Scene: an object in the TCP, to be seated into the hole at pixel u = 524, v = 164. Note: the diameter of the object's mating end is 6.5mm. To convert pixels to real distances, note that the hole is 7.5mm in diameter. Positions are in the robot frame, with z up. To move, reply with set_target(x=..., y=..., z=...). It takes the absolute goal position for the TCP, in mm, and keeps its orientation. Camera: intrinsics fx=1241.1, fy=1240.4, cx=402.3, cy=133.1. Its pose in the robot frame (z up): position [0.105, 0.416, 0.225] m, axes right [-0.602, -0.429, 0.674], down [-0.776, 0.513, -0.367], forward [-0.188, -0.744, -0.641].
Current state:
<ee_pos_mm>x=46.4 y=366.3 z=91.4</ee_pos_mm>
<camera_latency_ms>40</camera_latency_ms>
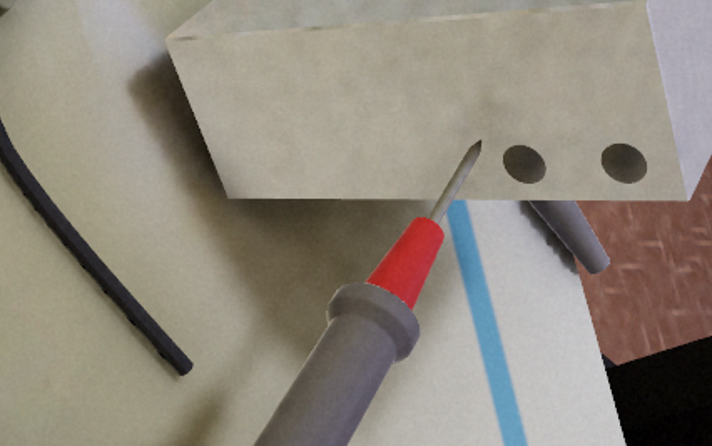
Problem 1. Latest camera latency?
40 ms

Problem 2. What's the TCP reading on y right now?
366.3

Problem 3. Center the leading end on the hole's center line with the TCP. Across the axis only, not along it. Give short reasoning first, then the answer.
Now at x=46.4 y=366.3 z=91.4
Move by x=-7.2 y=0.0 z=3.7
x: 46.4 - 7.2 = 39.2
y: 366.3 + 0.0 = 366.3
z: 91.4 + 3.7 = 95.1
=> set_target(x=39.2, y=366.3, z=95.1)
